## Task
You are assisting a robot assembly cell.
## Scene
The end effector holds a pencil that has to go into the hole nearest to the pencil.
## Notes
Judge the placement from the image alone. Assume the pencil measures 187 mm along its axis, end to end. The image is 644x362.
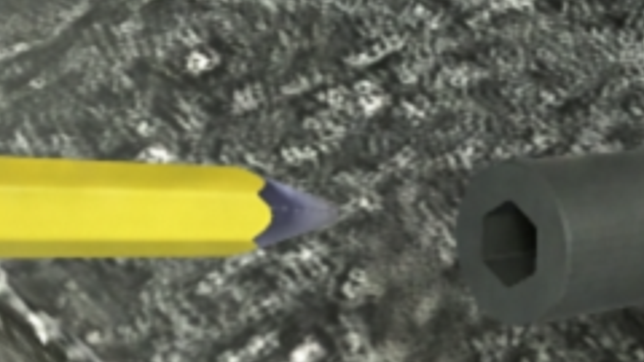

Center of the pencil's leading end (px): (335, 213)
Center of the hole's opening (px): (508, 244)
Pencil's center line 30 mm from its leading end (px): (36, 207)
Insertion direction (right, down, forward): [0.75, -0.01, 0.67]
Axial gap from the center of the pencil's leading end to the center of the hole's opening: 20.4 mm
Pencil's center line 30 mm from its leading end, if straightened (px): (22, 247)
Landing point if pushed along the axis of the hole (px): (499, 195)
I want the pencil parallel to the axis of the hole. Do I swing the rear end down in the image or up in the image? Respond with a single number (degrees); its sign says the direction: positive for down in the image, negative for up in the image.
5.4
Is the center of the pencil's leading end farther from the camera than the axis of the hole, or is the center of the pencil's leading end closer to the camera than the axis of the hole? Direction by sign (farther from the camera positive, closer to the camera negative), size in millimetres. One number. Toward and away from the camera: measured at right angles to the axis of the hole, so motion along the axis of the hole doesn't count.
0.4
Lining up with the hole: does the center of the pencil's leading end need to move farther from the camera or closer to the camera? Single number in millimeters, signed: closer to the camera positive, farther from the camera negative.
0.4
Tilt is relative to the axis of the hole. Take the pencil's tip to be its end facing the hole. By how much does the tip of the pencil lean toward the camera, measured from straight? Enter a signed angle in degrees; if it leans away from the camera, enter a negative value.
-4.7°
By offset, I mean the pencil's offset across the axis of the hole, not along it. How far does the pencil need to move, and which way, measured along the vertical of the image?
4.9 mm toward the bottom
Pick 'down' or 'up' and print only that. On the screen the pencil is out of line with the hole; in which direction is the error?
up
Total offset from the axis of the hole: 4.9 mm
